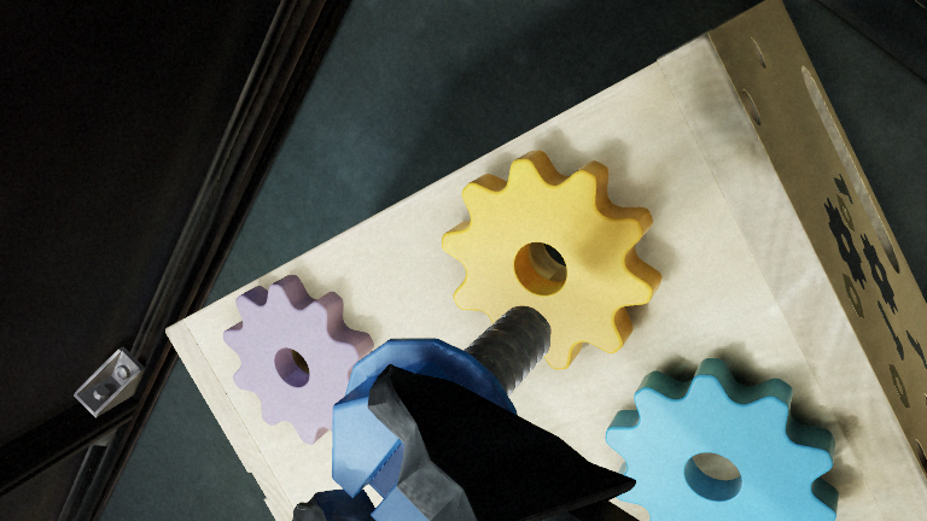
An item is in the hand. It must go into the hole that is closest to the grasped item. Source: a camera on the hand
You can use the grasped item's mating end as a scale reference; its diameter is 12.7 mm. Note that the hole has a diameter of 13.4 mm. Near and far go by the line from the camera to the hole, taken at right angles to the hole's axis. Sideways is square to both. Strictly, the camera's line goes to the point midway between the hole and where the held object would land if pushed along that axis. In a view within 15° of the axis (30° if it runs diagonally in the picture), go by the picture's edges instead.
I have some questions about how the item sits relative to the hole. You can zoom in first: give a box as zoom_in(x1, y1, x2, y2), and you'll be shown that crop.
zoom_in(400, 180, 650, 430)
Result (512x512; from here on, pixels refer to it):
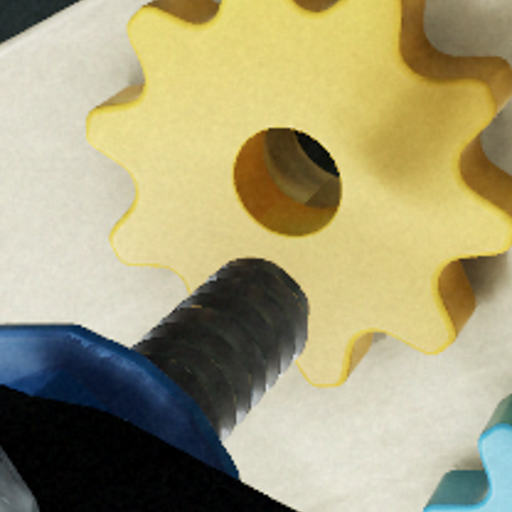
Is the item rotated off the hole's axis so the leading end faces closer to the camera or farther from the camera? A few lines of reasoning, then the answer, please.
If it were straight, the item would be seen about 34° from end-on
It's seen about 31° from end-on
Its tail end leans 34 - 31 = 3° closer to the camera, so its leading end points farther from the camera
Answer: Farther
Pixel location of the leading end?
x=262, y=300
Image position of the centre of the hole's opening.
x=286, y=182
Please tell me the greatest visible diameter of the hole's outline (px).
115
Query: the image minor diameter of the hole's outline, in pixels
98
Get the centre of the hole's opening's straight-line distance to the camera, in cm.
18.9 cm
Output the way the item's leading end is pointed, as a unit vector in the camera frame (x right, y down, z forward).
[0.43, -0.29, 0.86]
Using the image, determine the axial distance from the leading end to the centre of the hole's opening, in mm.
17.8
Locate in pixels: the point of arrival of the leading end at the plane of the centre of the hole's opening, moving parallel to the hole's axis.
x=320, y=239
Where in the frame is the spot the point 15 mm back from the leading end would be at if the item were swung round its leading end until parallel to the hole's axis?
x=205, y=360
